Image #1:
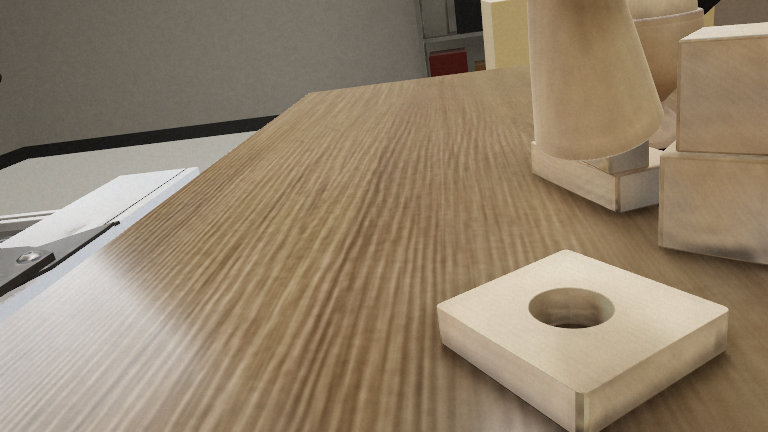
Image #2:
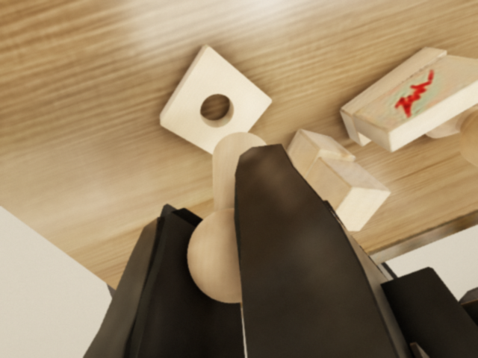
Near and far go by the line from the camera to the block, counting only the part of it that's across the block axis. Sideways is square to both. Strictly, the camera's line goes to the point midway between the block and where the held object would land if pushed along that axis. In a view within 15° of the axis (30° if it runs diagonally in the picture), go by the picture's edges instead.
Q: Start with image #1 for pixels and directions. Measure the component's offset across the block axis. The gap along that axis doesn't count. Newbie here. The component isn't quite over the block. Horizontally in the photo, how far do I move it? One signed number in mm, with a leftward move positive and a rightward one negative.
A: +5.8 mm
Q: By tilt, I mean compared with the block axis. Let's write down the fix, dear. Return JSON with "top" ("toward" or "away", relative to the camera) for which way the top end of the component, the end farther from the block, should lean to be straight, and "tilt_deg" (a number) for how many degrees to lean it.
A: {"top": "away", "tilt_deg": 17}
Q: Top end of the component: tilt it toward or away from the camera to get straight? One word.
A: away
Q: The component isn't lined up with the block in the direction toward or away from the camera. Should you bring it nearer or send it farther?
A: Nearer
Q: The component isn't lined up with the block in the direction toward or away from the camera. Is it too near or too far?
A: Too far
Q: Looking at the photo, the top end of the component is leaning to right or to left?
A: left
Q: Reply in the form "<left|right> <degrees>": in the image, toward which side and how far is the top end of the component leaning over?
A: left 8
